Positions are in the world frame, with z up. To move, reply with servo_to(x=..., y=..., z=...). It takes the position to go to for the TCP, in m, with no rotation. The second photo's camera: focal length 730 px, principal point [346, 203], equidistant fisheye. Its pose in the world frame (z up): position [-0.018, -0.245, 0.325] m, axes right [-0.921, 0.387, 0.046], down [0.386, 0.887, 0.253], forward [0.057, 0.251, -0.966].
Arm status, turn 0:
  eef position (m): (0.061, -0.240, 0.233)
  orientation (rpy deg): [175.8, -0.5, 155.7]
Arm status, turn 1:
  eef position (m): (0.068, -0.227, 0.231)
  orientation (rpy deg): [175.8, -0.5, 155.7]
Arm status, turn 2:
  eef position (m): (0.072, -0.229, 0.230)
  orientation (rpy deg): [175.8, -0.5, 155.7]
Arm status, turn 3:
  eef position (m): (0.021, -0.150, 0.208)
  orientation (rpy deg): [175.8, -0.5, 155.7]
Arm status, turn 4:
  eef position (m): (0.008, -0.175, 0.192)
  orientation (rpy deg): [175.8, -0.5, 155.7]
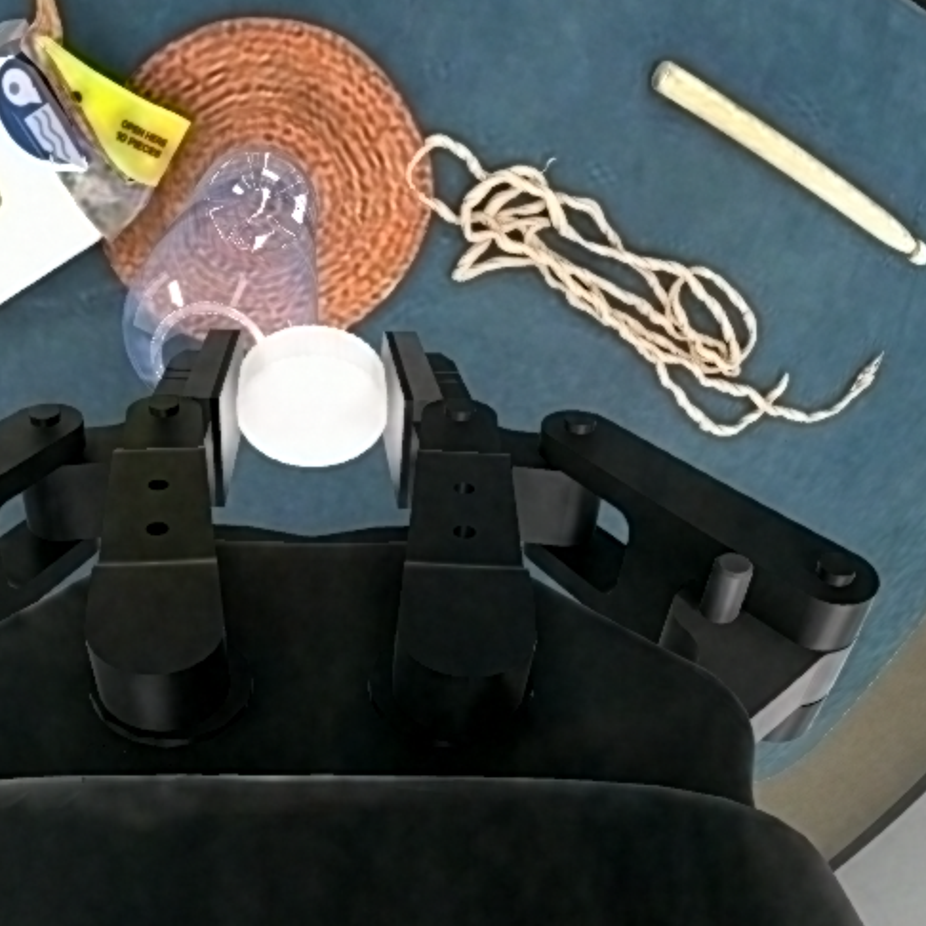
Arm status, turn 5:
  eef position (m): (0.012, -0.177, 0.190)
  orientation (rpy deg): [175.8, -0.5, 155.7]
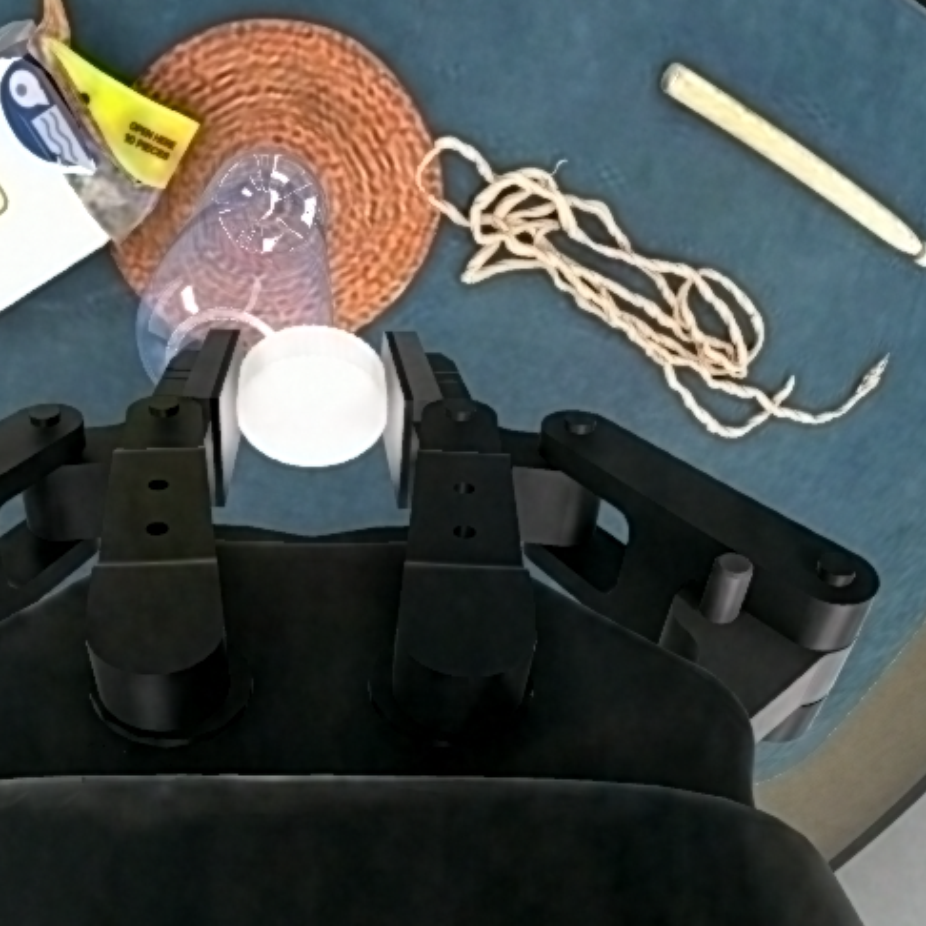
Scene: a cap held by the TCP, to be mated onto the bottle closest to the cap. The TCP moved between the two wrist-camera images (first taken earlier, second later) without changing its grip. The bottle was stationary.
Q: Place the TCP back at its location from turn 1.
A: servo_to(x=0.068, y=-0.227, z=0.231)
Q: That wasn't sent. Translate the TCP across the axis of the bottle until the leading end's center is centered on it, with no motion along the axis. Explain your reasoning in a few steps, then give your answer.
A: Now at (0.012, -0.177, 0.190)
Move by (0.023, -0.002, 0.000)
x: 0.012 + 0.023 = 0.035
y: -0.177 - 0.002 = -0.179
z: 0.190 + 0.000 = 0.190
=> servo_to(x=0.035, y=-0.179, z=0.190)
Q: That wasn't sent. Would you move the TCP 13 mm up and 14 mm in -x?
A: servo_to(x=-0.002, y=-0.177, z=0.203)
